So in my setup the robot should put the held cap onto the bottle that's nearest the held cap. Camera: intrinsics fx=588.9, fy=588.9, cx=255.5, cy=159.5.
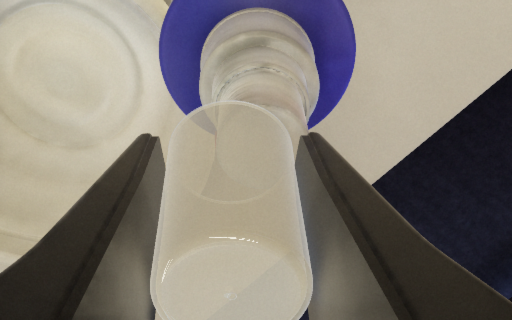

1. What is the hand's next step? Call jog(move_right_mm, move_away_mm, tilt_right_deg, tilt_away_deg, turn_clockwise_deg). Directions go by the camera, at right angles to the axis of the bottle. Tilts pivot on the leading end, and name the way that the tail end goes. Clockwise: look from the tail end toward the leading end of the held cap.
jog(5.9, 0.2, -1, -5, 0)
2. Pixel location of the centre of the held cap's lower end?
(230, 154)
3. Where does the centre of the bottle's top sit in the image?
(263, 150)
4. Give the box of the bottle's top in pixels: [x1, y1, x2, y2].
[216, 107, 310, 191]
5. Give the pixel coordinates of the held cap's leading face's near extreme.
(228, 99)
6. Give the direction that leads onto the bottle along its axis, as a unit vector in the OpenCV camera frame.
[-0.03, -0.48, 0.87]
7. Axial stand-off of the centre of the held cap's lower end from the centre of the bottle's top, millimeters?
1.6 mm
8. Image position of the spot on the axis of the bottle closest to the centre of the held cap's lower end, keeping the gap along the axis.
(264, 154)
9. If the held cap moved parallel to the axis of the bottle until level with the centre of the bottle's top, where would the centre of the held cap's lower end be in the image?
(230, 150)
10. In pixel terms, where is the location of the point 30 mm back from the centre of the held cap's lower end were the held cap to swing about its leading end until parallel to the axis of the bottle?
(228, 261)
